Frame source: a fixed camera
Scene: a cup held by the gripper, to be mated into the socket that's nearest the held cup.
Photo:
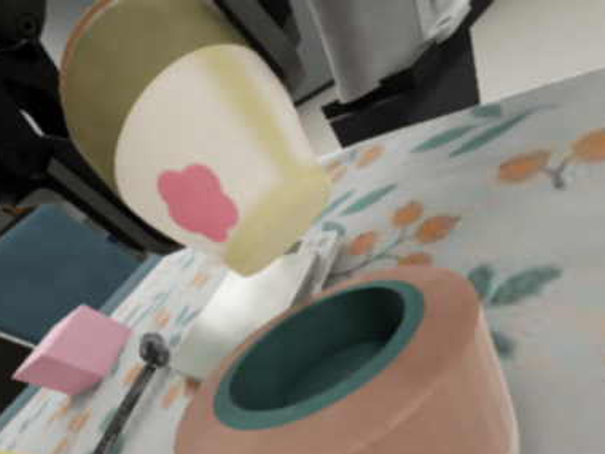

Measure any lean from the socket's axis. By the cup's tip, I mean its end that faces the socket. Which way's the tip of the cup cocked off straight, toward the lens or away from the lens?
Toward

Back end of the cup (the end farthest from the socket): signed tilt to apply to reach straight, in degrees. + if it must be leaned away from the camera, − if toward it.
-14°

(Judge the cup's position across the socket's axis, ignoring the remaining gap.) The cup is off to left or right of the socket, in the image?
Right

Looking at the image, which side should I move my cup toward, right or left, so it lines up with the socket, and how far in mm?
Left, 8.8 mm

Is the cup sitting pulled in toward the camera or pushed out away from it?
Pushed out away from the camera, 11.3 mm.

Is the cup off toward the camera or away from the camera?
away from the camera

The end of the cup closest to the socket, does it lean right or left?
It leans right.
